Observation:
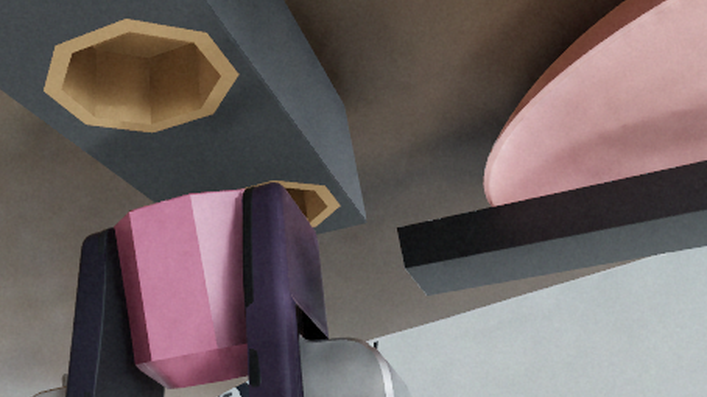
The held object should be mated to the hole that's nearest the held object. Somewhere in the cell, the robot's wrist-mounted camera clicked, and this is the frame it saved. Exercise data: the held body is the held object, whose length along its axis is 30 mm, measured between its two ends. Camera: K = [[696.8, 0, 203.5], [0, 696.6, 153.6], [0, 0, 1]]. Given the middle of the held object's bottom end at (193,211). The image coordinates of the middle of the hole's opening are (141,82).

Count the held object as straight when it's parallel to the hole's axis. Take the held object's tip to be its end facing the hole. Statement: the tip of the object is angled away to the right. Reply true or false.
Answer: false
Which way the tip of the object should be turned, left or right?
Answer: It should be turned to the right.
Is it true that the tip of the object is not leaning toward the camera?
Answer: No
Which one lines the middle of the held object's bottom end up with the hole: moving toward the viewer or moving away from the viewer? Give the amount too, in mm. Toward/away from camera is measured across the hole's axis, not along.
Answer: 4.1 mm toward
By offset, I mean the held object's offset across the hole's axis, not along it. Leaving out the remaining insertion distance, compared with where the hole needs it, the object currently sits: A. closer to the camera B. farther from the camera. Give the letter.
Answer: B
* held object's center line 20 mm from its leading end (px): (213,320)
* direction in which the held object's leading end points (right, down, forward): [-0.18, -0.95, 0.28]
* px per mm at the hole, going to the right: 5.1
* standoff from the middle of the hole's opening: 26.5 mm
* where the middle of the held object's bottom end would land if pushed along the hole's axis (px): (186,92)
